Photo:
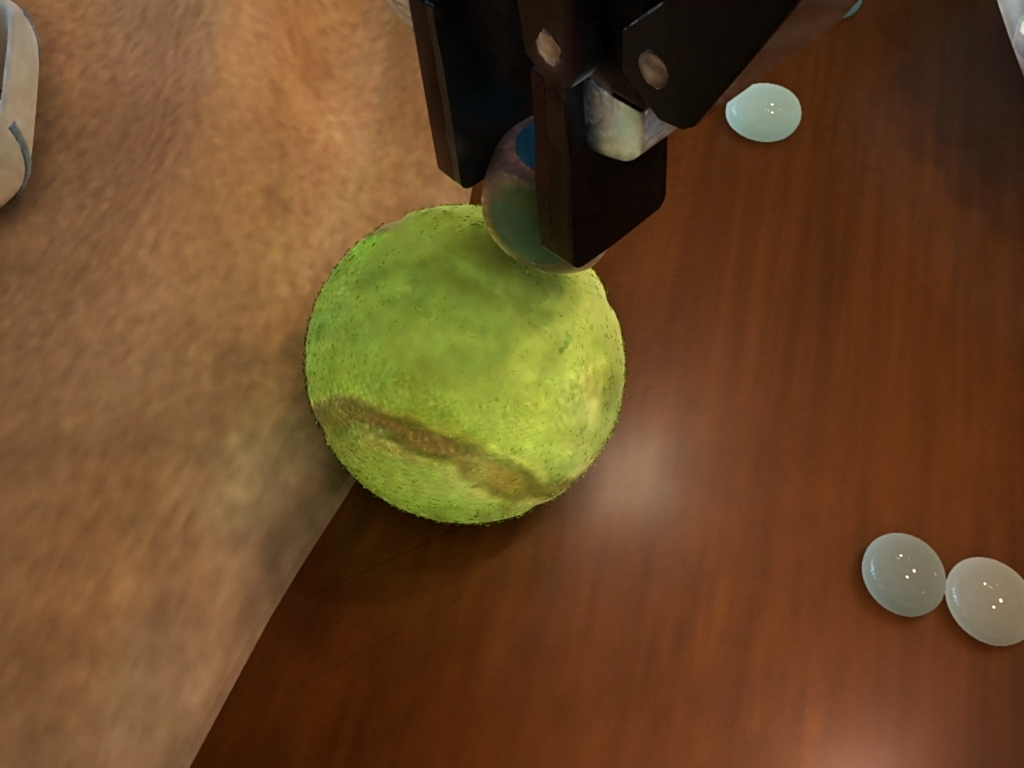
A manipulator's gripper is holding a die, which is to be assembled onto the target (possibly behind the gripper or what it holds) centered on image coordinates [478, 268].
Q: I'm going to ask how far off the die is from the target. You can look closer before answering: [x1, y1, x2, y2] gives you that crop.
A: [370, 60, 740, 430]
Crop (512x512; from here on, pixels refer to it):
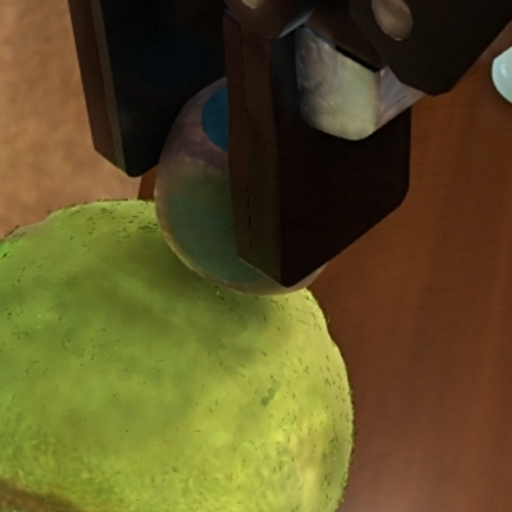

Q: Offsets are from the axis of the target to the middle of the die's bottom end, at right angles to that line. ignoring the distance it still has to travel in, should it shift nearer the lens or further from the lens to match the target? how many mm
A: nearer the lens, 6.0 mm

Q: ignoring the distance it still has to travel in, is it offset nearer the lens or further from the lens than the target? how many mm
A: further from the lens, 6.0 mm

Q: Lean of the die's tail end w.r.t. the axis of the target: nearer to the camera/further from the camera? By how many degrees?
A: further, 5.0°

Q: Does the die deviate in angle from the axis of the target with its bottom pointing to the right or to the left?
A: right
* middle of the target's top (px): (150, 288)
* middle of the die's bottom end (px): (255, 244)
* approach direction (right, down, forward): [-0.12, 0.53, 0.84]
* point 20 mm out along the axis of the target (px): (166, 185)
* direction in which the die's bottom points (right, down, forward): [0.05, 0.62, 0.78]
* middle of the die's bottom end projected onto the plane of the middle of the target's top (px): (249, 271)
